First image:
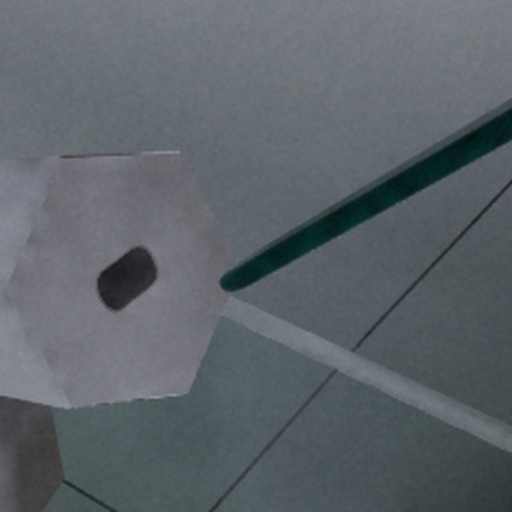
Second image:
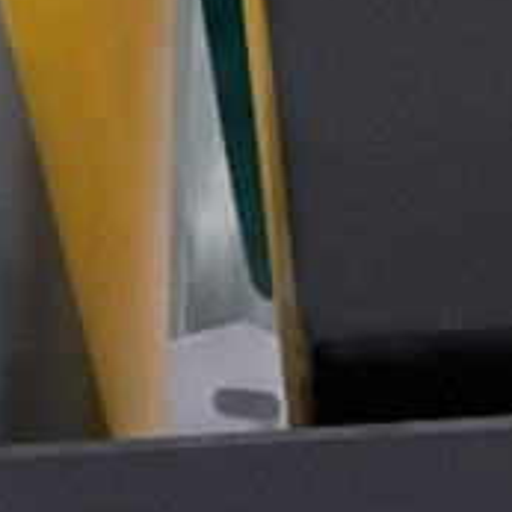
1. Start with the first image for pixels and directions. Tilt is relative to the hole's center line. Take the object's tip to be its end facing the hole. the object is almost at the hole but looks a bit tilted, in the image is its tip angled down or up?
its tip is angled down.
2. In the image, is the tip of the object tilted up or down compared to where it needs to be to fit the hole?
down
